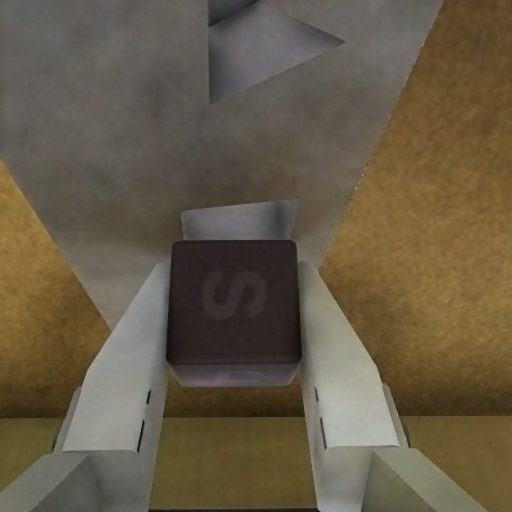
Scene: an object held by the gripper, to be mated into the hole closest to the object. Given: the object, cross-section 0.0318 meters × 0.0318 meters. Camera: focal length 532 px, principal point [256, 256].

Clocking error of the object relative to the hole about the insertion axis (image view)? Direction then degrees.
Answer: CCW 3 deg

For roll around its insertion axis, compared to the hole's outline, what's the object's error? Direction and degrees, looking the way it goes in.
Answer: Counterclockwise 3°

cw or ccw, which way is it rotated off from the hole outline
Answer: ccw

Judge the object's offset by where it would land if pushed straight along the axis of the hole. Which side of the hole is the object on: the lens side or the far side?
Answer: the lens side

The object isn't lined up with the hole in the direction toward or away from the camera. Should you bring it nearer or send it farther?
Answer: Farther

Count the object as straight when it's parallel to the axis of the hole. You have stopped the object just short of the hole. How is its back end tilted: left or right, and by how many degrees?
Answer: Left, 8°

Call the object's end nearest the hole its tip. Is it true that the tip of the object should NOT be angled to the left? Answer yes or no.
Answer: no

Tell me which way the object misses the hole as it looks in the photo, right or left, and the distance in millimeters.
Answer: Left, 2 millimeters
